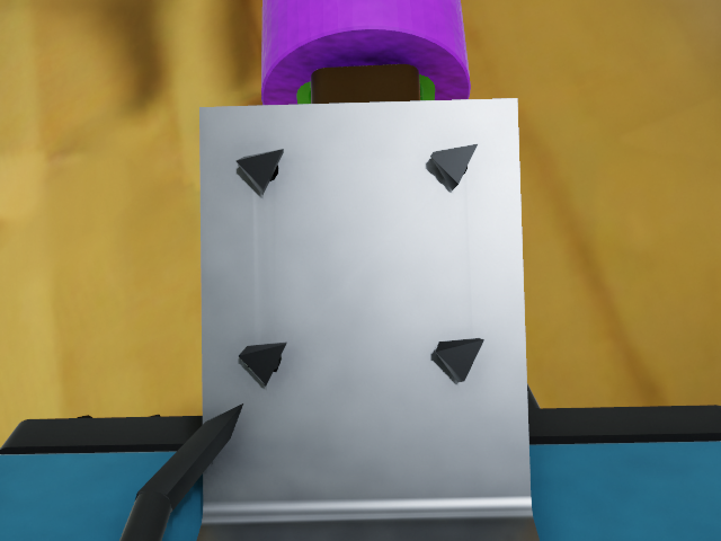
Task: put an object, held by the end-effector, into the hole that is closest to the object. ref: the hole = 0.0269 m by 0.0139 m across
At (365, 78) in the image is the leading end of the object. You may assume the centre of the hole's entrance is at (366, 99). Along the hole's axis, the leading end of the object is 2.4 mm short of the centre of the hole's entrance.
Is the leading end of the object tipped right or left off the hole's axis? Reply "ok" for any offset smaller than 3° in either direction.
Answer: ok

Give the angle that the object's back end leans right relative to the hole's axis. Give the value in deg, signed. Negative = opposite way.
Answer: -1

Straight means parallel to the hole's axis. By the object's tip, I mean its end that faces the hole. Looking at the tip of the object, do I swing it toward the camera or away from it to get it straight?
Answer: Away

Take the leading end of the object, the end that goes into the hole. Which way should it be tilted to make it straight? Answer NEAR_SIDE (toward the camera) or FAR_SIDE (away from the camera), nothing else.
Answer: FAR_SIDE

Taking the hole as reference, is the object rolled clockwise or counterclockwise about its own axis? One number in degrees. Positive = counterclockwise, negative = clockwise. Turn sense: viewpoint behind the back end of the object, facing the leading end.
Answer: 0

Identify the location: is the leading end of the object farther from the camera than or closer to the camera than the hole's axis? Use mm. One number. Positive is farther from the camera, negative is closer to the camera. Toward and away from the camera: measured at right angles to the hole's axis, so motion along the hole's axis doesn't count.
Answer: -10.9

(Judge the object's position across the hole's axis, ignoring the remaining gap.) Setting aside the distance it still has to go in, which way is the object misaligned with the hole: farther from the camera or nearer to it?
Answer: Nearer
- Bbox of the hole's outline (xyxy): [308, 78, 423, 119]
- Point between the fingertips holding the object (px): (372, 319)
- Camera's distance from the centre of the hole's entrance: 20.2 cm
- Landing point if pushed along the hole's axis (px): (364, 69)
